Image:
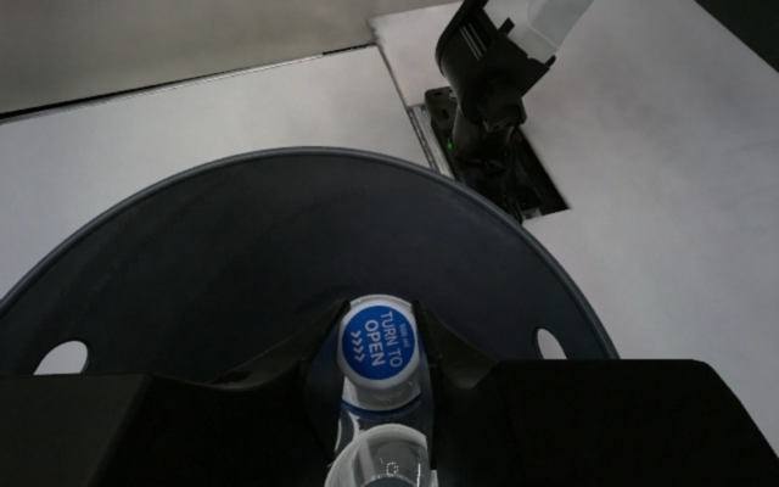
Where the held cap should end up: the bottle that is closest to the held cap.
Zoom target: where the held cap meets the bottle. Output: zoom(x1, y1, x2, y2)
zoom(270, 257, 500, 487)
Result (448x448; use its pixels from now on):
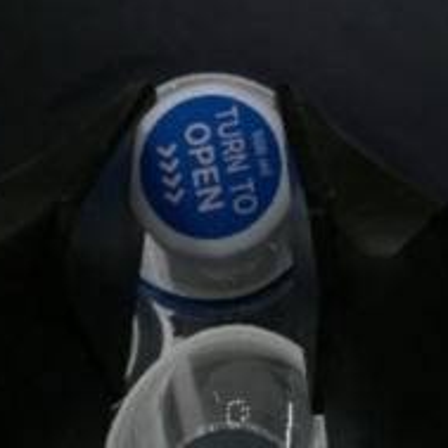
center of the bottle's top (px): [200, 137]
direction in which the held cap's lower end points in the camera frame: [0.04, 0.46, 0.89]
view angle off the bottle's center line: 14°
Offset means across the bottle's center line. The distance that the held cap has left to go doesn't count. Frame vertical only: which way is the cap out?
Toward the bottom
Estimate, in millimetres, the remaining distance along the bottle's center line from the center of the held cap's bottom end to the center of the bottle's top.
Can't tell exactly when looking along the axis: roughly 0 to 6 mm. A side view would settle it.
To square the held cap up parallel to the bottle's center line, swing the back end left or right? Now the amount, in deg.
1° right
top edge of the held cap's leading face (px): [216, 103]
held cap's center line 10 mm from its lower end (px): [212, 171]
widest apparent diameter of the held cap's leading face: 167 px
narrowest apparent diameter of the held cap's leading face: 161 px
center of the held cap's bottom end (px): [216, 182]
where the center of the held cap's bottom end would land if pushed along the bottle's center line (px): [216, 184]
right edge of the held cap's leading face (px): [297, 181]
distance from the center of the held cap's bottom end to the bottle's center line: 9.8 mm
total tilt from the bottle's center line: 1°
